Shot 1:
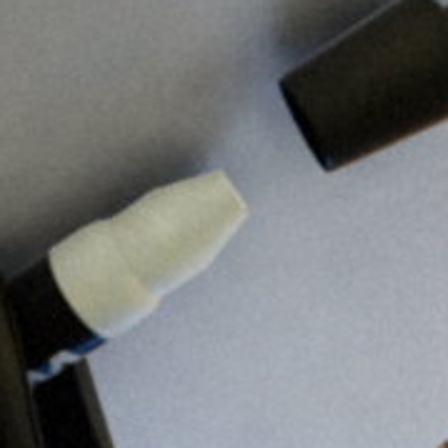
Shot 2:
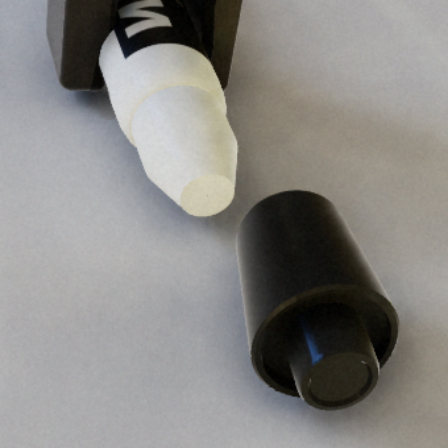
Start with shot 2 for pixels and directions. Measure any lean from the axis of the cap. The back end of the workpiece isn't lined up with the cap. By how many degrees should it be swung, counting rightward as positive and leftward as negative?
+5°
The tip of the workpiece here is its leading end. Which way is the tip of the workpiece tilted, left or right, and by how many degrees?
Right, 5 degrees
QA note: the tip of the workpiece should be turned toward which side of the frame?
Left
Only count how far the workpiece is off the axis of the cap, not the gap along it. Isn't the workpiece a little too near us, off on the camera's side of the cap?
Yes
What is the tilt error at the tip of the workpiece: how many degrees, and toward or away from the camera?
6° away from the camera
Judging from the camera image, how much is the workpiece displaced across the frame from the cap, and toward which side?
10 mm toward the left
